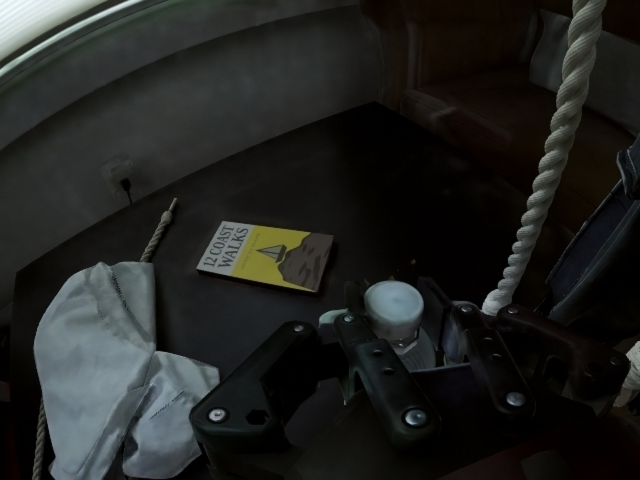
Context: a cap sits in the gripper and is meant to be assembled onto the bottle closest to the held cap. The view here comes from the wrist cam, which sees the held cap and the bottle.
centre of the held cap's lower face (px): [391, 316]
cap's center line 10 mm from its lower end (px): [393, 303]
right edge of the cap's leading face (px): [420, 321]
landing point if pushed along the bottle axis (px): [390, 320]
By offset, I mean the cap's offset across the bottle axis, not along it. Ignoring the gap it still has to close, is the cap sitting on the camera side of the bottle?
No
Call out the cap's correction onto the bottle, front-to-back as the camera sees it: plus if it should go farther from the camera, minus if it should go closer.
-3.1 mm
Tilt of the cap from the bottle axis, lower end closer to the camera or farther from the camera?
closer
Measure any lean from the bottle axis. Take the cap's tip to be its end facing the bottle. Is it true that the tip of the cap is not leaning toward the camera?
No
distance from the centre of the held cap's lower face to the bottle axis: 5.1 mm
